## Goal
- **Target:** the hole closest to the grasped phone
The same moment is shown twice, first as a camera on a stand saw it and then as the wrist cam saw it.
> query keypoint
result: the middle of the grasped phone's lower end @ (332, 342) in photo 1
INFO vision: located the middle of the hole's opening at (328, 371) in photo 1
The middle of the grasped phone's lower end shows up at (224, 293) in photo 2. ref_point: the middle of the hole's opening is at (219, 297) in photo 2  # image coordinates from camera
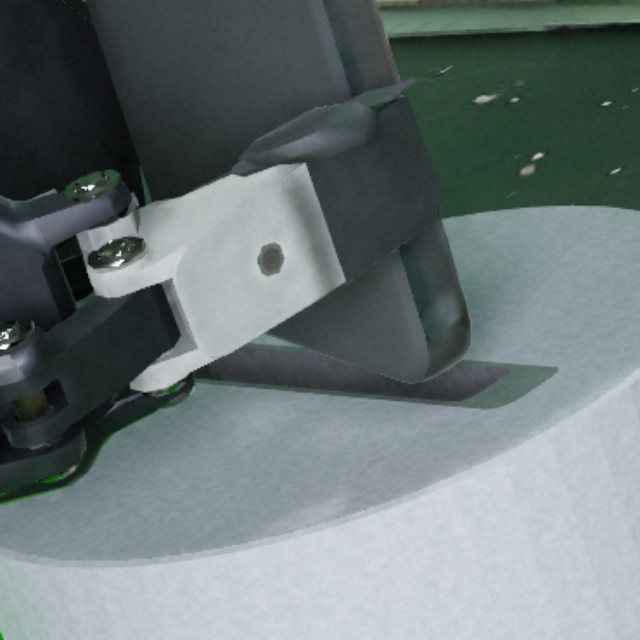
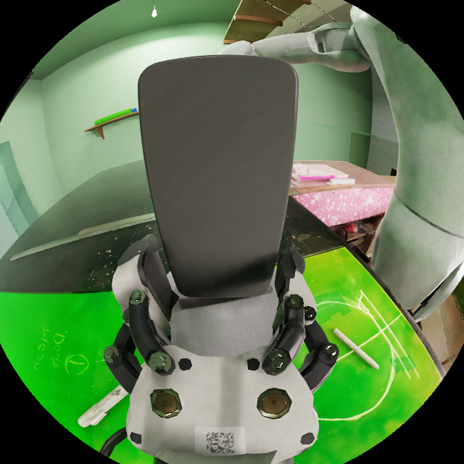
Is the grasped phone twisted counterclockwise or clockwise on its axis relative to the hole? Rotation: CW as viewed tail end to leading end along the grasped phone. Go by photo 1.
clockwise
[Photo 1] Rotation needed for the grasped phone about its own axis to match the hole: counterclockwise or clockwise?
counterclockwise
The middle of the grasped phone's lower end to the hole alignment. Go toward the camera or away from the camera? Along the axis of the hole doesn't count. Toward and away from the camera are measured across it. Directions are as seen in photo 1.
away
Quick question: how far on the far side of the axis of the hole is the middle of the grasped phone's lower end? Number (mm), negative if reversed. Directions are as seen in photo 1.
-4.1
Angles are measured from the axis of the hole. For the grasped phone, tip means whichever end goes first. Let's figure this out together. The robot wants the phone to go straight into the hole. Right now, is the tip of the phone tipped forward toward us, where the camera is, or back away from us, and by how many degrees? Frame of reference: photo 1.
Back away from us, 3 degrees.
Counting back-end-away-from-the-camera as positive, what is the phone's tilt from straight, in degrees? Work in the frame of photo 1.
-3 degrees
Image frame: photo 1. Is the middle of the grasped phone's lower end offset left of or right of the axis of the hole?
right
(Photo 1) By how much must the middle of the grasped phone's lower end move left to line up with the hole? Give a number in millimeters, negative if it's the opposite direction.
2.2
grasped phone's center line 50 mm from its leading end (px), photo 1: (245, 69)
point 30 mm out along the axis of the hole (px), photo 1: (272, 209)
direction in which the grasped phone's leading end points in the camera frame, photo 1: [0.28, 0.87, 0.40]
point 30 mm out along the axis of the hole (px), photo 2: (215, 276)
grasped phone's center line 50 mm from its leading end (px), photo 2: (221, 251)
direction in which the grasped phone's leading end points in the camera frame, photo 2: [0.00, 0.82, 0.57]
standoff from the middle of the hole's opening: 6.0 mm
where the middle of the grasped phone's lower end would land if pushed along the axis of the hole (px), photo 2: (224, 297)
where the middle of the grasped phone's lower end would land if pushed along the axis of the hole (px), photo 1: (343, 375)
